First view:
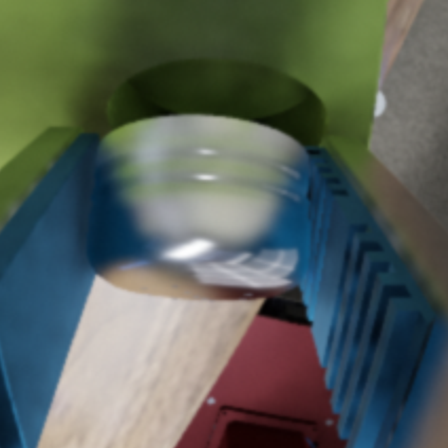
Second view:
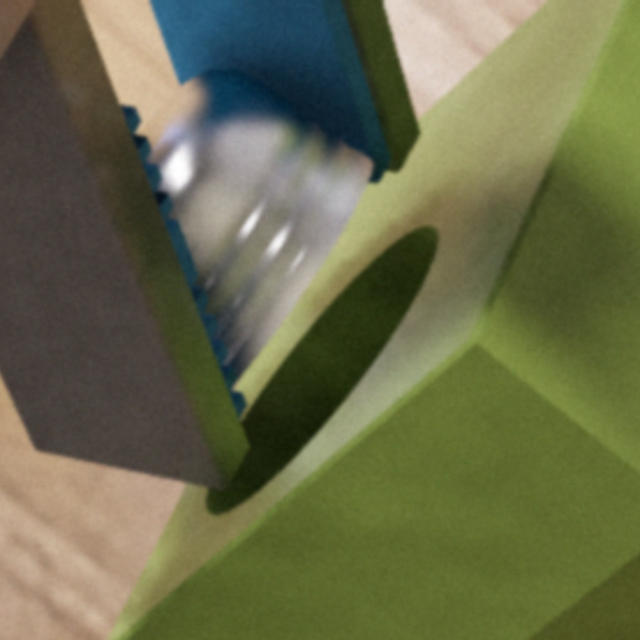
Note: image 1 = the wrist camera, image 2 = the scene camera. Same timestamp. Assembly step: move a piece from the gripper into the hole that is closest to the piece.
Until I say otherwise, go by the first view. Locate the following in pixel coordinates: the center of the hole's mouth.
(217, 126)
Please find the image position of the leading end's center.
(203, 163)
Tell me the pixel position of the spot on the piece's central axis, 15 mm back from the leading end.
(198, 256)
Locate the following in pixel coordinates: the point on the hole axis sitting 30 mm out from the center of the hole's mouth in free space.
(206, 300)
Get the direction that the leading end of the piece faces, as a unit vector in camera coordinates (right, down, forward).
[0.05, -0.96, 0.27]
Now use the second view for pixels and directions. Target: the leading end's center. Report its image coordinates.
(278, 293)
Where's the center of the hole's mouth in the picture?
(321, 369)
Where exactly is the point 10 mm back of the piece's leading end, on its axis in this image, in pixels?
(199, 238)
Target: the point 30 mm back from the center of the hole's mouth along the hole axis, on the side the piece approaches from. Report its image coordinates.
(95, 192)
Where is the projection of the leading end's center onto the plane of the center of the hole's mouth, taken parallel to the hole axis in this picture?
(344, 345)
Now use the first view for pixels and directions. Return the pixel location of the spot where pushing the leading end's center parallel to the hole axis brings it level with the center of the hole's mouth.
(206, 115)
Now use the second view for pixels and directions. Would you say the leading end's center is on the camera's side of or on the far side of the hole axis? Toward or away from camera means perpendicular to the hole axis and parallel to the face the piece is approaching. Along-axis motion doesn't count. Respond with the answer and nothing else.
Camera's side
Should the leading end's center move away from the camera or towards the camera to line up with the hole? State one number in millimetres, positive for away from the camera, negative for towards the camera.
1.8
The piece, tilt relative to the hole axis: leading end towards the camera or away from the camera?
Towards
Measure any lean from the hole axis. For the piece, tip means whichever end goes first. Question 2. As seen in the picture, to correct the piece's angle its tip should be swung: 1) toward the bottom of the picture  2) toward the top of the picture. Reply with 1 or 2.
1
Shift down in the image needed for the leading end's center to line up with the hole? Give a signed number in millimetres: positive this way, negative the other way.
3.5
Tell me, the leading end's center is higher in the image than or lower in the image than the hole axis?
Higher
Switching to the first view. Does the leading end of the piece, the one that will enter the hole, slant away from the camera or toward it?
toward
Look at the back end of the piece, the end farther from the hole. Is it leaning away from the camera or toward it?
Away
